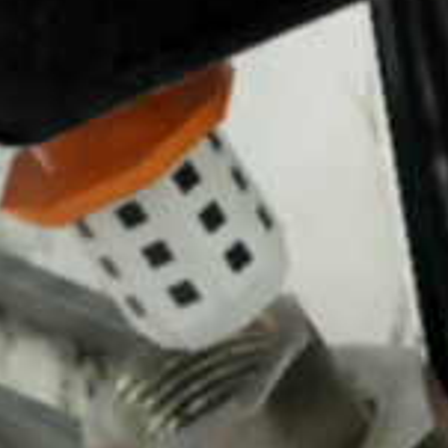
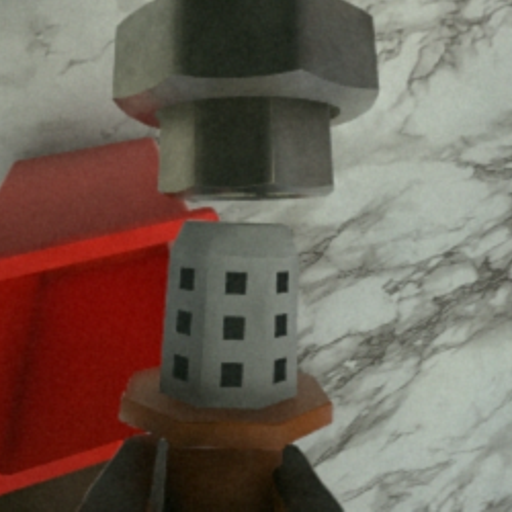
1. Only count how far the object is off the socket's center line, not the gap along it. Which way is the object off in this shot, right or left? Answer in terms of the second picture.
It's off to the left.

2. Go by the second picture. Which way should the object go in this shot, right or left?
It should go right.

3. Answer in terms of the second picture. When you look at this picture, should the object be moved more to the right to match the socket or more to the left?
right

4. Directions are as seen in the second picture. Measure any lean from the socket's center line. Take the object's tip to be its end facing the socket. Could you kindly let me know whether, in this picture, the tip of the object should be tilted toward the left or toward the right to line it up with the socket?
The tip should be tilted toward the left.

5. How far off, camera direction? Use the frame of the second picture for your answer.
7 mm too close to the camera.
